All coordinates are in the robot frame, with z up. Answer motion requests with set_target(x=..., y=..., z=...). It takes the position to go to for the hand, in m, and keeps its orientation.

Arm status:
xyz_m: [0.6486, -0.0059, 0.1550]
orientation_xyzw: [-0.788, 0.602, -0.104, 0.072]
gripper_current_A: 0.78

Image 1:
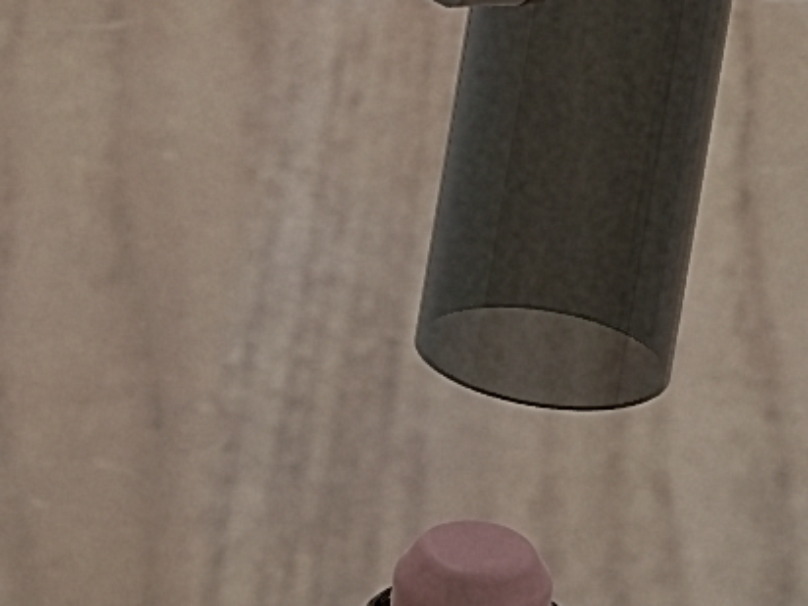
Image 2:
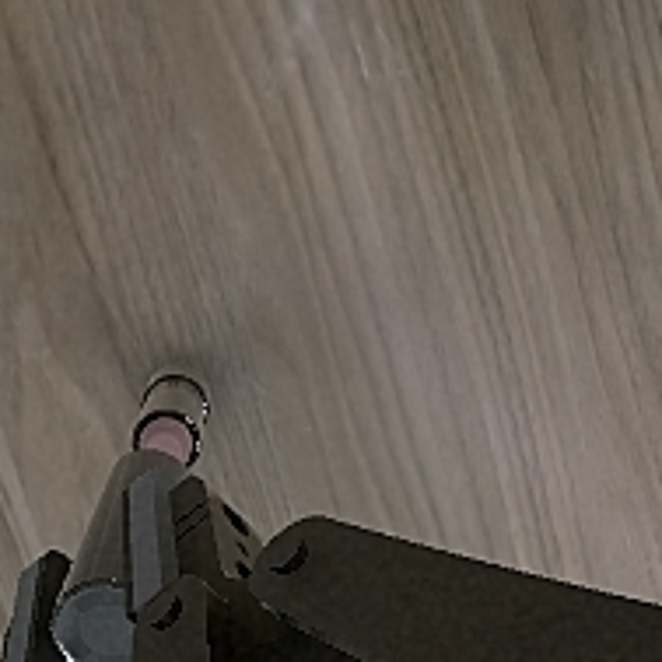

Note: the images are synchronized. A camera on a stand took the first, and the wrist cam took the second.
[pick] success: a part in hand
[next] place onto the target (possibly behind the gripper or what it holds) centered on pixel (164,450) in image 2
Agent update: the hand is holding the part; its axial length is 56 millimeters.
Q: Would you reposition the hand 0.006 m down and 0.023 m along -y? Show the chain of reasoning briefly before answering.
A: Now at [0.6486, -0.0059, 0.1550]
Move by [0.0000, -0.0230, -0.0060]
x: 0.6486 + 0.0000 = 0.6486
y: -0.0059 - 0.0230 = -0.0289
z: 0.1550 - 0.0060 = 0.1490
So: set_target(x=0.6486, y=-0.0289, z=0.1490)
